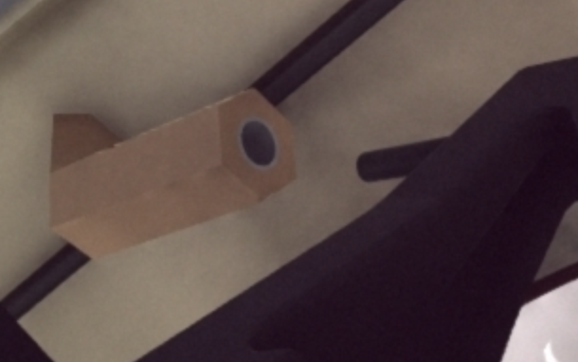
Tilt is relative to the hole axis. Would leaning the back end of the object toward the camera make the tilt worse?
No

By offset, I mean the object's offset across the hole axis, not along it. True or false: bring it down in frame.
False

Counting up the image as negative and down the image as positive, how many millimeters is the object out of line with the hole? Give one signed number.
+8.1 mm

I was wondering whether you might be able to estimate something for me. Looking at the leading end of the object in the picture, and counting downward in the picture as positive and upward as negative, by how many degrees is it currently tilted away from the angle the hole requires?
-8°

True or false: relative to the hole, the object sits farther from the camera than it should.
True
